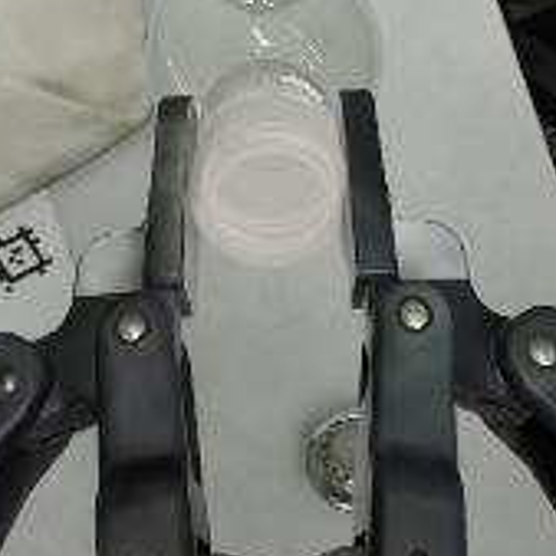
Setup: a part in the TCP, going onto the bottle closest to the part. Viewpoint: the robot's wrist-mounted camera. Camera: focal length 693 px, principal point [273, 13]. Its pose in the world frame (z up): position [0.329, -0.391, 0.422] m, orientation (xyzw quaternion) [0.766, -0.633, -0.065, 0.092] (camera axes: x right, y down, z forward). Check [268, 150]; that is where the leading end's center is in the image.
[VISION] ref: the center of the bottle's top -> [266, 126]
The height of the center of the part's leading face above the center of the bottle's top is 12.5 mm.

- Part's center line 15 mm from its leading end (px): [270, 191]
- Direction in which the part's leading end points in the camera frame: [-0.02, -0.33, 0.94]
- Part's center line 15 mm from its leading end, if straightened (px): [269, 183]

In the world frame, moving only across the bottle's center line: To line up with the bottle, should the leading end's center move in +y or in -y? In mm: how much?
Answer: +y, 0.5 mm

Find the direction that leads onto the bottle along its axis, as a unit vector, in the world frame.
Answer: [0.00, 0.00, -1.00]

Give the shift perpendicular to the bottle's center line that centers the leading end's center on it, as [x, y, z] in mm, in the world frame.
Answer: [0.1, 0.5, 0.0]

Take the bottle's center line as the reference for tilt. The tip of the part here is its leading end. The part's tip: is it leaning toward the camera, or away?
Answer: toward

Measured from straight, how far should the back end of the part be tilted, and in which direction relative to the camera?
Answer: 6.3°, toward the camera

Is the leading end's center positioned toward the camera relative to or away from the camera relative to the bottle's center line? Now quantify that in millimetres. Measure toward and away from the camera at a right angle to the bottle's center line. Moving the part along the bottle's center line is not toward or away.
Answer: Away, 0.2 mm

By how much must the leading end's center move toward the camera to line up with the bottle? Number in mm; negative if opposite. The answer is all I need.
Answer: +0.2
